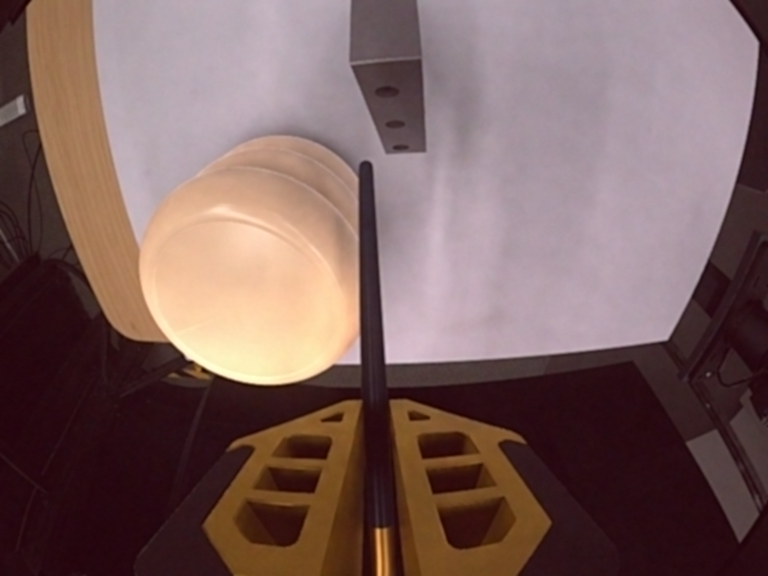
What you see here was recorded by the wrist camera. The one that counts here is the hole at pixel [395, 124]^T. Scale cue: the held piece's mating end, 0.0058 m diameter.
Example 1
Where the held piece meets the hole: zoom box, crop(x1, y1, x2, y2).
crop(270, 80, 440, 250)
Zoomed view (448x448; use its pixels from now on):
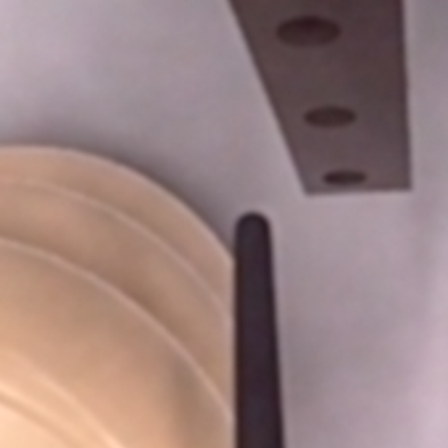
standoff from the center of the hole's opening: 13.4 mm
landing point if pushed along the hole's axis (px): (251, 109)
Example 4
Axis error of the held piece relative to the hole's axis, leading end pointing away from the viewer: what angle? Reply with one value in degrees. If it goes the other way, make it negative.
8
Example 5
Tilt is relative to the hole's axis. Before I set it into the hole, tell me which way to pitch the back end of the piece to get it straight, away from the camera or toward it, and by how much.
Away from the camera by 8°
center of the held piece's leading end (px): (252, 214)
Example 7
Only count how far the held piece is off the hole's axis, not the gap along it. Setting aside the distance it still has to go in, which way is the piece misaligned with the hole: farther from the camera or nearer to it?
Nearer
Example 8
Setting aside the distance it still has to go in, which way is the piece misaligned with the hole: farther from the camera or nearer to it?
Nearer
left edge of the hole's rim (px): (303, 117)
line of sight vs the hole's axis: 65°
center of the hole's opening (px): (329, 117)
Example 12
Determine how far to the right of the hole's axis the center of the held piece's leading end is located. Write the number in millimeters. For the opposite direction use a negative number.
-9.3
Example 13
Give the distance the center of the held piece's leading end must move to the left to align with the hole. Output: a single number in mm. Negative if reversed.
-9.3
